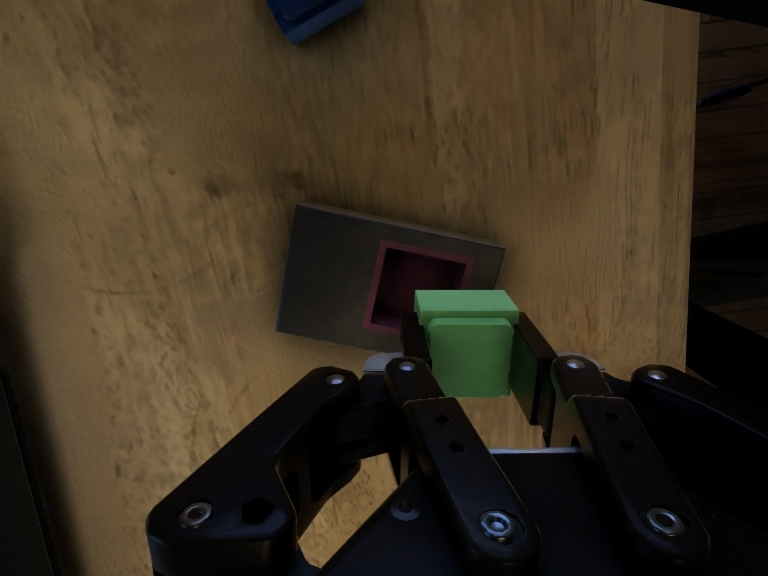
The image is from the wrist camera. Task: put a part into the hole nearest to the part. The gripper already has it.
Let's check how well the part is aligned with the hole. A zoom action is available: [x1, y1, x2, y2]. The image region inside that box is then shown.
[330, 180, 590, 440]
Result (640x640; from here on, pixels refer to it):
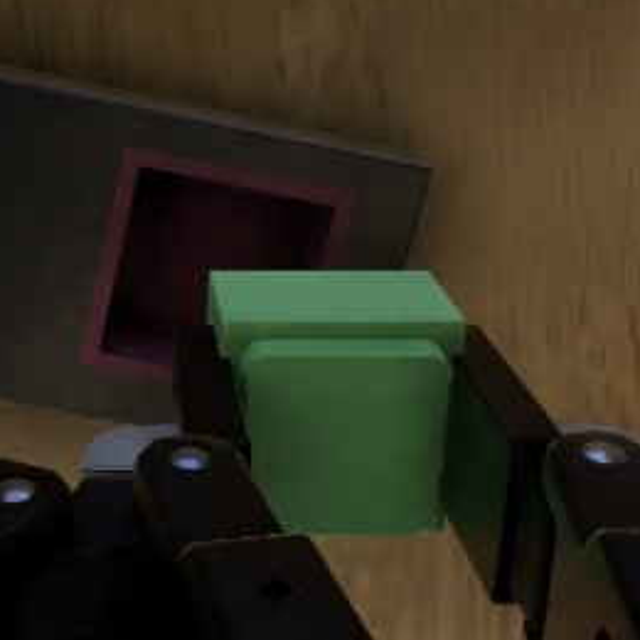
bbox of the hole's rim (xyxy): [98, 165, 336, 390]
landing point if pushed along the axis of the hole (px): (292, 322)
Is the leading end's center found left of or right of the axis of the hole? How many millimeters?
9.9 mm right
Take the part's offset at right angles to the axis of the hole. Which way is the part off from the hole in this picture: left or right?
right
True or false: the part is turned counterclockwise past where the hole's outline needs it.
True
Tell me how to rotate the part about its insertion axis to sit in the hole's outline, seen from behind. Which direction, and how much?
Clockwise, 11 degrees
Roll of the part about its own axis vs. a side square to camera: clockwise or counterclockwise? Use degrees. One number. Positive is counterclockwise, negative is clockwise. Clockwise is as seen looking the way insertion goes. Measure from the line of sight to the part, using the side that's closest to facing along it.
-23
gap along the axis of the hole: 23.0 mm
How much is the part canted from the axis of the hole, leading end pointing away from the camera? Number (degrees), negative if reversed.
-4
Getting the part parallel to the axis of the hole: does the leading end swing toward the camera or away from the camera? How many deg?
4° away
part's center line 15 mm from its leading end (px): (331, 416)
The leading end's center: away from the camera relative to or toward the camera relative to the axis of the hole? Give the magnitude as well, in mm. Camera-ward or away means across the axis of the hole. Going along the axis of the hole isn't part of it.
10.9 mm away
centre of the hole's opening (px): (215, 280)
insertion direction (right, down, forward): [0.00, -0.27, 0.96]
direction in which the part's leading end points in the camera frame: [-0.03, -0.33, 0.94]
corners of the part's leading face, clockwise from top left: (208, 269), (429, 270), (410, 465), (202, 465)
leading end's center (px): (312, 370)
